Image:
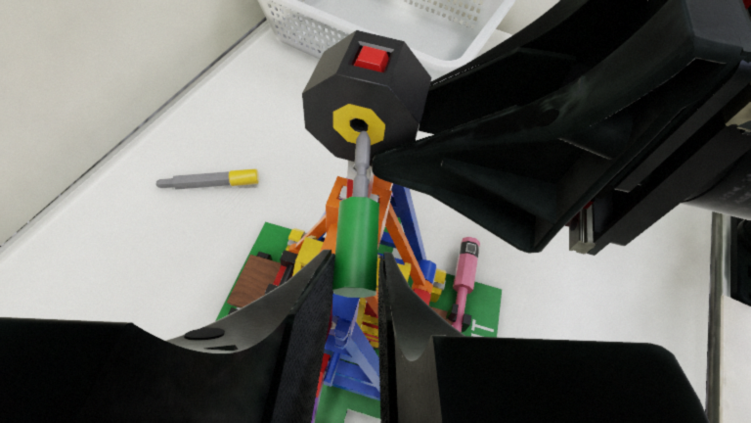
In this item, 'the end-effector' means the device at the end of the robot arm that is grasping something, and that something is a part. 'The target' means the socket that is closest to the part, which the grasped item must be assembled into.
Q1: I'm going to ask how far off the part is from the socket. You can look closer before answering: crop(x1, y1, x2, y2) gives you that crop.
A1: crop(310, 100, 410, 200)
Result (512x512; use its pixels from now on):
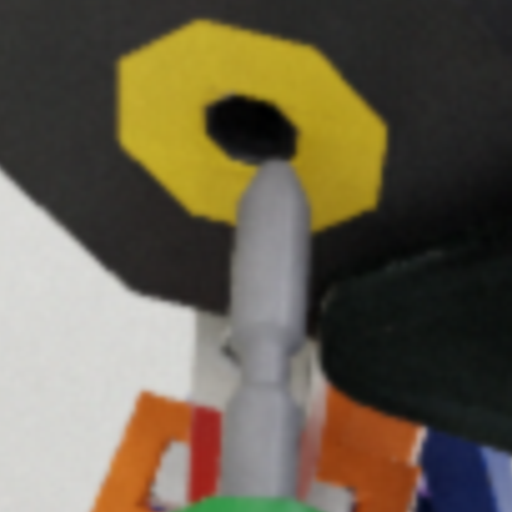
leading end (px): (276, 167)
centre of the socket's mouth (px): (250, 134)
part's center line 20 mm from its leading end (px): (264, 383)
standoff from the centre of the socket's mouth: 1.4 mm
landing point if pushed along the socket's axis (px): (281, 154)

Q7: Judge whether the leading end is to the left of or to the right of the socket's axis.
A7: right

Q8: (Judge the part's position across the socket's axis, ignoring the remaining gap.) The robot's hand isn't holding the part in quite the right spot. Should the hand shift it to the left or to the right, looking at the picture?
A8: It should shift it to the left.

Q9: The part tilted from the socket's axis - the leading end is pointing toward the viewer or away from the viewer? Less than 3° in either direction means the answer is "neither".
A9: toward

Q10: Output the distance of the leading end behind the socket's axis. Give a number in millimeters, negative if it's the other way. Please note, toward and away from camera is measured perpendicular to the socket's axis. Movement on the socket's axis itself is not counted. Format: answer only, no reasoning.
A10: +0.9

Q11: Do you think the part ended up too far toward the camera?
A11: No

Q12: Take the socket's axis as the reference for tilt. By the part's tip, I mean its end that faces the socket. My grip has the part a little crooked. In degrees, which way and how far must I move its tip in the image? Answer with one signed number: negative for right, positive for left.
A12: -14°

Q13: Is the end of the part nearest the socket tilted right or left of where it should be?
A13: left
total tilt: 15°
